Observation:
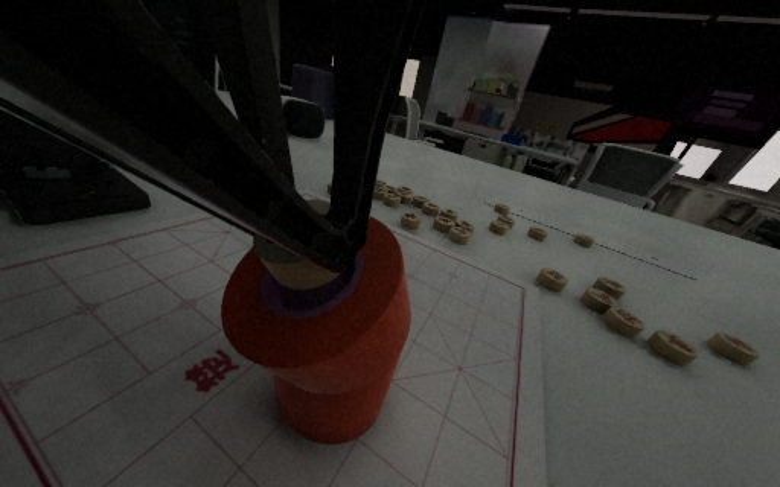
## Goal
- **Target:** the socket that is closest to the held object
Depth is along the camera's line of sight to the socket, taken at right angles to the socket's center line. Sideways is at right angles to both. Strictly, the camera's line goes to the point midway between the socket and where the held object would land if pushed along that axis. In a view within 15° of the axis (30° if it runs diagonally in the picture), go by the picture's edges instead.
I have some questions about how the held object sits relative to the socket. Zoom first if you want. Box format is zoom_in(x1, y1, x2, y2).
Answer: zoom_in(250, 190, 410, 350)
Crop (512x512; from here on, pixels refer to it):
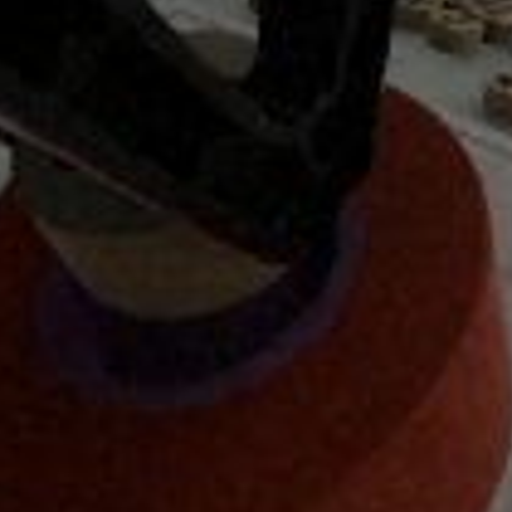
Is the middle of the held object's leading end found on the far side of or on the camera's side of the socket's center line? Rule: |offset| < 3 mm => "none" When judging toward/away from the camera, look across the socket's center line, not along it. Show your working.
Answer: Leading end at (204, 211), socket at (201, 253)
Gap along the axis ≈ 4.0 mm
Pushed straight in, it lands at (219, 235)
Its miss has a component of 6.2 px away from the camera
Scale that way ≈ 7.34 px/mm
Offset = 6.2 / 7.34 = 0.8 mm
Final answer: none
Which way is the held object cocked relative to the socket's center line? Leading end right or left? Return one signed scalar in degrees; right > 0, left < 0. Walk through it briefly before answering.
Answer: Leading end at (204, 211)
10 mm back along its center line: (166, 138)
If it were straight, that would be at (162, 139)
The difference has a component of 4.1 px right
At about 11.98 px/mm, that's 4.1 / 11.98 = 0.3 mm
Its tail end leans asin(0.3 / 10) = 2° that way, so its leading end points left
Final answer: -2
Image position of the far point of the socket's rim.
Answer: (153, 174)
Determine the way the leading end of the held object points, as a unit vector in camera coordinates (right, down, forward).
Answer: [0.10, 0.66, 0.74]
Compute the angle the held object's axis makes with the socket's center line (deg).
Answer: 2°
